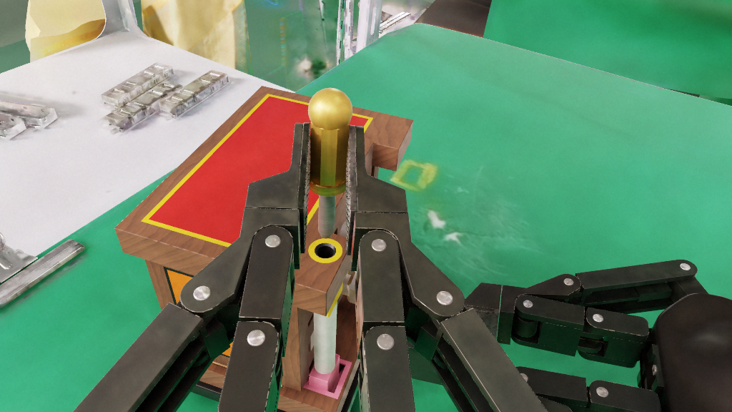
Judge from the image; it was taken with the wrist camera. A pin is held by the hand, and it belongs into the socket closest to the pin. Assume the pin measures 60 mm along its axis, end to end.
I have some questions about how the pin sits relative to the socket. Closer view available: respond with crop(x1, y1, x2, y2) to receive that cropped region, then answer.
crop(260, 170, 380, 290)
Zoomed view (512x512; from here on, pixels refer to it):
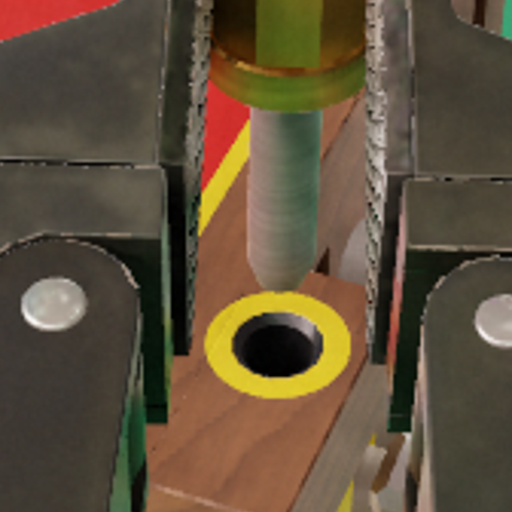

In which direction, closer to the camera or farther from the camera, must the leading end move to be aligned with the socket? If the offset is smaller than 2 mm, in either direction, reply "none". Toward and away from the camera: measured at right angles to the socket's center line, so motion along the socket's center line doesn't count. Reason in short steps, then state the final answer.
Leading end at (280, 279), socket at (278, 343)
Gap along the axis ≈ 5.5 mm
Pushed straight in, it lands at (279, 323)
Its miss has a component of 20.6 px farther from the camera
Scale that way ≈ 8.09 px/mm
Offset = 20.6 / 8.09 = 2.5 mm
So: closer

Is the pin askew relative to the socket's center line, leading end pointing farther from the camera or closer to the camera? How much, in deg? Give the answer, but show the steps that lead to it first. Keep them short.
Leading end at (280, 279)
30 mm back along its center line: (290, 1)
If it were straight, that would be at (283, 10)
The difference has a component of 8.8 px farther from the camera
At about 7.7 px/mm, that's 8.8 / 7.7 = 1.1 mm
Its top leans asin(1.1 / 30) = 2° that way, so its leading end points closer to the camera
So: closer, 2°

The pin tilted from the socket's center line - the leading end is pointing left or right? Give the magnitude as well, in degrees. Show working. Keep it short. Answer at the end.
Leading end at (280, 279)
30 mm back along its center line: (290, 1)
If it were straight, that would be at (283, 10)
The difference has a component of 6.1 px right
At about 12.55 px/mm, that's 6.1 / 12.55 = 0.5 mm
Its top leans asin(0.5 / 30) = 1° that way, so its leading end points left
So: left, 1°
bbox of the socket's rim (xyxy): [237, 314, 318, 373]
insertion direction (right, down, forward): [-0.06, 0.75, 0.66]
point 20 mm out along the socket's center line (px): (280, 176)
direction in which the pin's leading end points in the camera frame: [-0.08, 0.77, 0.63]
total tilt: 2°
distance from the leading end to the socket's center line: 2.6 mm
